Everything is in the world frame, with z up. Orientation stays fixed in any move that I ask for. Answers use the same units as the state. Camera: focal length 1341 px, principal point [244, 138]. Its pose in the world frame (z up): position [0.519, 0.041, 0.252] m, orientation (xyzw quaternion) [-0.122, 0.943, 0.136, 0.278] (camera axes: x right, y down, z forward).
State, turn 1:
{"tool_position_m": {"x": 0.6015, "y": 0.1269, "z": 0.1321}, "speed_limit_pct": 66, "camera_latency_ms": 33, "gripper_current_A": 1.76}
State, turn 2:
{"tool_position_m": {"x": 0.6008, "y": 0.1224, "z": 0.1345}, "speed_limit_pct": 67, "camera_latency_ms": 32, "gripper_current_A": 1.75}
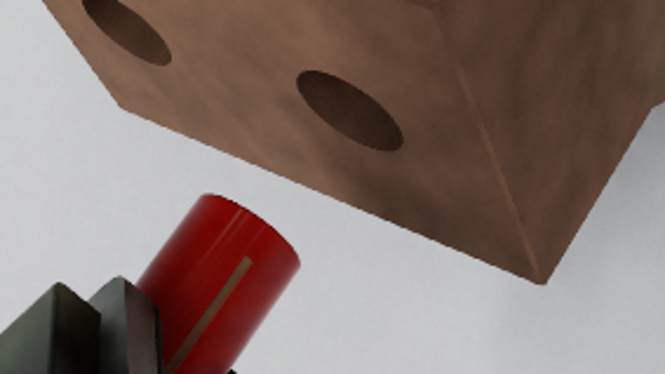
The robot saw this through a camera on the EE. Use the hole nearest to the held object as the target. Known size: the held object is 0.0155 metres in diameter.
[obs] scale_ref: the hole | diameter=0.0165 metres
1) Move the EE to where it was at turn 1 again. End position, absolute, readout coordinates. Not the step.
{"x": 0.6015, "y": 0.1269, "z": 0.1321}
